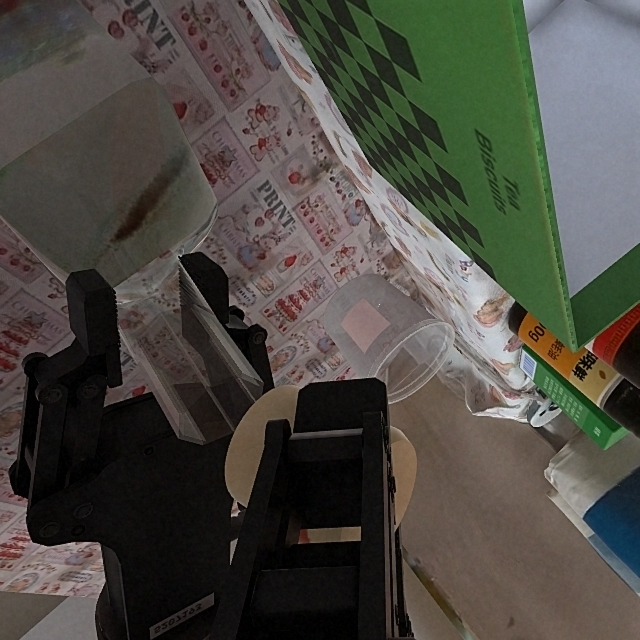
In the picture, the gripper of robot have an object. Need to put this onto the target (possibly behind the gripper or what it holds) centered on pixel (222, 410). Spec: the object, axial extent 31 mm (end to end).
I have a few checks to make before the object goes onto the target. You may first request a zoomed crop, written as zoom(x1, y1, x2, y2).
zoom(120, 290, 390, 560)
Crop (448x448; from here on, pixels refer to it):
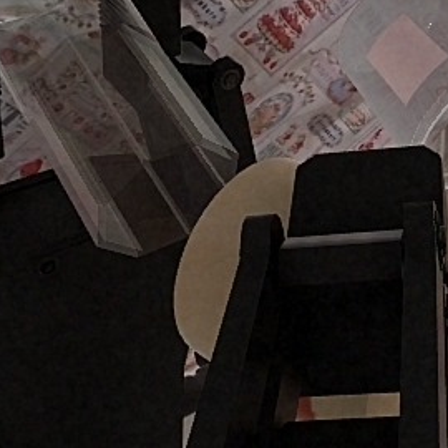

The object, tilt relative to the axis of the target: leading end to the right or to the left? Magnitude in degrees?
left, 21°

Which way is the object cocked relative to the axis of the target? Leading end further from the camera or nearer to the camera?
further

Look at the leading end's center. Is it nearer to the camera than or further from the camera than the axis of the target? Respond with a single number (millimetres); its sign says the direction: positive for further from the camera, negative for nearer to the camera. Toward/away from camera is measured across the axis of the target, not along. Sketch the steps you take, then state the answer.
Leading end at x=252, y=256, target at x=169, y=199
Gap along the axis ≈ 15.3 mm
Pushed straight on, it lands at x=202, y=182
Its miss has a component of 4.5 px further from the camera
Scale that way ≈ 3.66 px/mm
Offset = 4.5 / 3.66 = 1.2 mm
Final answer: +1.2
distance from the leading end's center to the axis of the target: 5.5 mm
